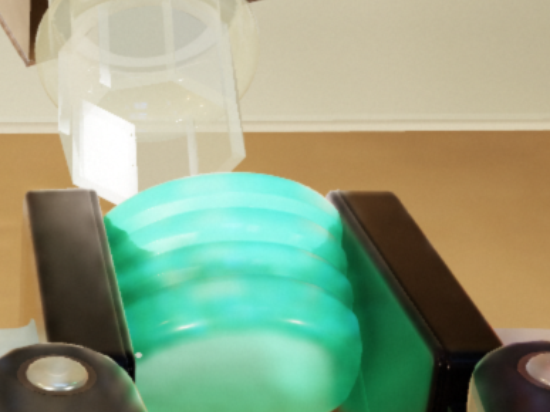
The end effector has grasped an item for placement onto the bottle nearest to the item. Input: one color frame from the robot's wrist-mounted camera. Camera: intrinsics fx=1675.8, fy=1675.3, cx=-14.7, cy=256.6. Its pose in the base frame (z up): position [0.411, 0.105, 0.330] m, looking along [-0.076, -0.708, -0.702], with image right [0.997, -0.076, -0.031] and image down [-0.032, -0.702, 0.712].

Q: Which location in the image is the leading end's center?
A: [212, 240]
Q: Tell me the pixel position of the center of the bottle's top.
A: [152, 143]
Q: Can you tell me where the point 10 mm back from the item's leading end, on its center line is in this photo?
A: [223, 327]
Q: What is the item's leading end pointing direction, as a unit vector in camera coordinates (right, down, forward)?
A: [-0.03, -0.85, 0.53]
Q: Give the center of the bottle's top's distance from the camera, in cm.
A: 18.3 cm
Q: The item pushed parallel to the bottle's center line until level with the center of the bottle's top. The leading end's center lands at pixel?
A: [202, 126]
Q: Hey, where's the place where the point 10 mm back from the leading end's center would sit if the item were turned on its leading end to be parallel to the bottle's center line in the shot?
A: [219, 314]
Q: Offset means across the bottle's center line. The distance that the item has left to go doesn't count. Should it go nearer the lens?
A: No
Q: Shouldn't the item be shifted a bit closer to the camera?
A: No
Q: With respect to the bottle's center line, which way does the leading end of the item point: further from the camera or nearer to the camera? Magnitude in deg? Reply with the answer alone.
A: 13° nearer
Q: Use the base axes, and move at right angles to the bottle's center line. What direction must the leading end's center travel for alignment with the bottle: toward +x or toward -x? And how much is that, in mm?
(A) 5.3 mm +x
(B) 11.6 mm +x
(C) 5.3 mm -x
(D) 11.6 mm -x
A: C
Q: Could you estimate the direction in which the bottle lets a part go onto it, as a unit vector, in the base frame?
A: [0.00, 0.00, -1.00]
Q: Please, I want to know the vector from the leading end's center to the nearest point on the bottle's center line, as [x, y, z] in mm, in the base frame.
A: [-5.3, -2.1, 0.0]
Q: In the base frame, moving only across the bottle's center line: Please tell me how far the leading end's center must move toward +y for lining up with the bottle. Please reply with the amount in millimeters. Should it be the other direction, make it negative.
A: -2.1
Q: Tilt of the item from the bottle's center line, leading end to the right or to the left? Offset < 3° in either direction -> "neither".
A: neither
